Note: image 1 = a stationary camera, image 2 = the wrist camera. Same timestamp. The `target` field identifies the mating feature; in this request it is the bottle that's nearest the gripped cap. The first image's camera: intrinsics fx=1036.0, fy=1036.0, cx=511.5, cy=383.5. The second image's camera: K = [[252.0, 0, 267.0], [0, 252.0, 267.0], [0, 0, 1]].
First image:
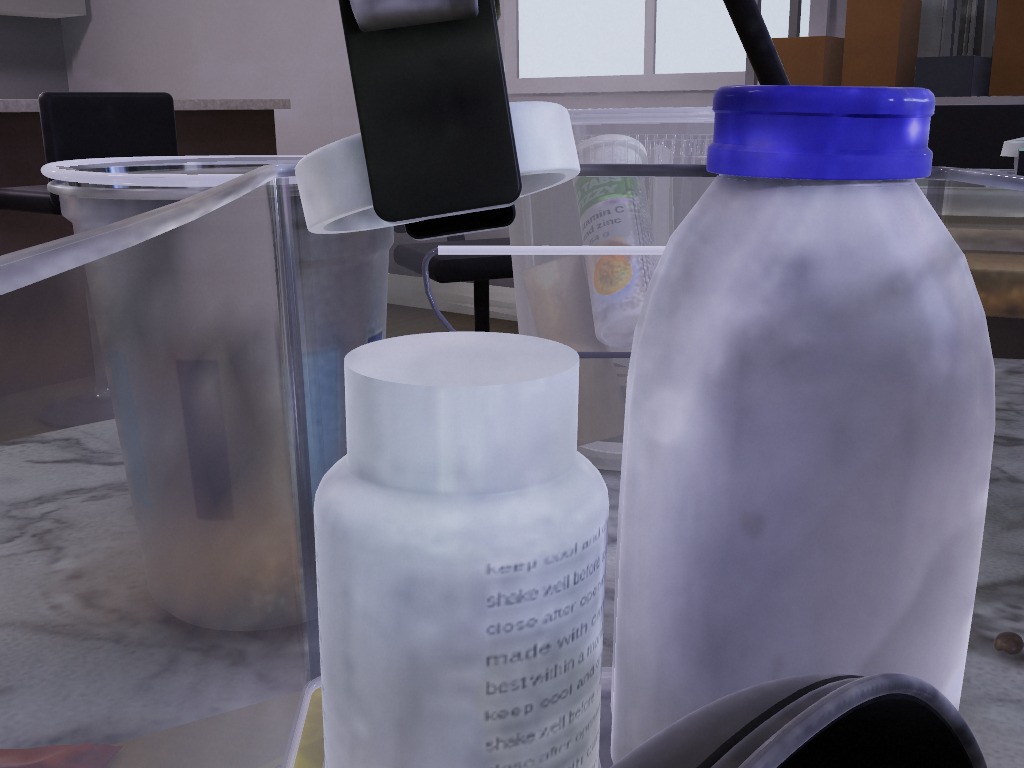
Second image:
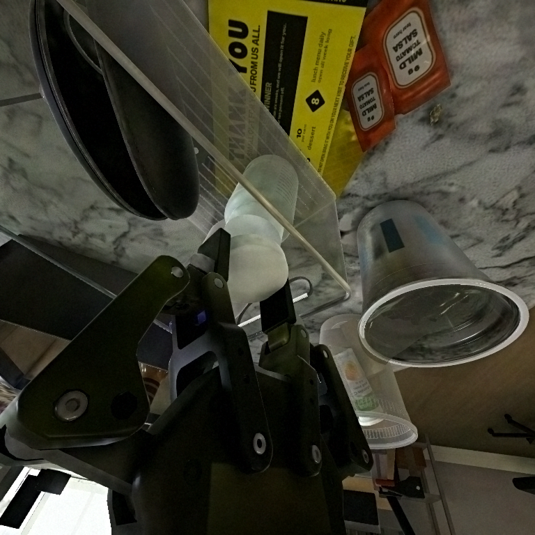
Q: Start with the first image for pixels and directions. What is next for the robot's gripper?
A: Swing the gripped cap's rear end 11° right and 11° toward the camera, pivoting on its leading end. Move the gripped cap 2.2 mm right and 1.5 mm toward the camera. Then guide it straight on.

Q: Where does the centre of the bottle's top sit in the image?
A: [462, 354]

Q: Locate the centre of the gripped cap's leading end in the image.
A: [445, 203]

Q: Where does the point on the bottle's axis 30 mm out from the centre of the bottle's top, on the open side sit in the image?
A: [458, 179]

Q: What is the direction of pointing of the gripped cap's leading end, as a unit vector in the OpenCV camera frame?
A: [0.21, 0.97, 0.08]

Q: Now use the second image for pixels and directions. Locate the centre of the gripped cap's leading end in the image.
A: [247, 265]

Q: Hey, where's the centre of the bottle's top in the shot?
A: [251, 240]

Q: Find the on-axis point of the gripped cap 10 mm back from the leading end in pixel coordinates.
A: [249, 276]

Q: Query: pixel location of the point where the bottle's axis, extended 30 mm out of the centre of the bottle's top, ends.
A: [242, 270]

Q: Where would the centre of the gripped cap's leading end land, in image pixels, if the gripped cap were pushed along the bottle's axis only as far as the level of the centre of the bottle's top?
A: [255, 240]

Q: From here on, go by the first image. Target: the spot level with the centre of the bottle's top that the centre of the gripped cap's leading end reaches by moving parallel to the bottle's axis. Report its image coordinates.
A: [449, 353]

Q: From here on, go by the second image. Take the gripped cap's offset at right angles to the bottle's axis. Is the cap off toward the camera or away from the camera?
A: toward the camera

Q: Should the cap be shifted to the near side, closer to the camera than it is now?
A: No
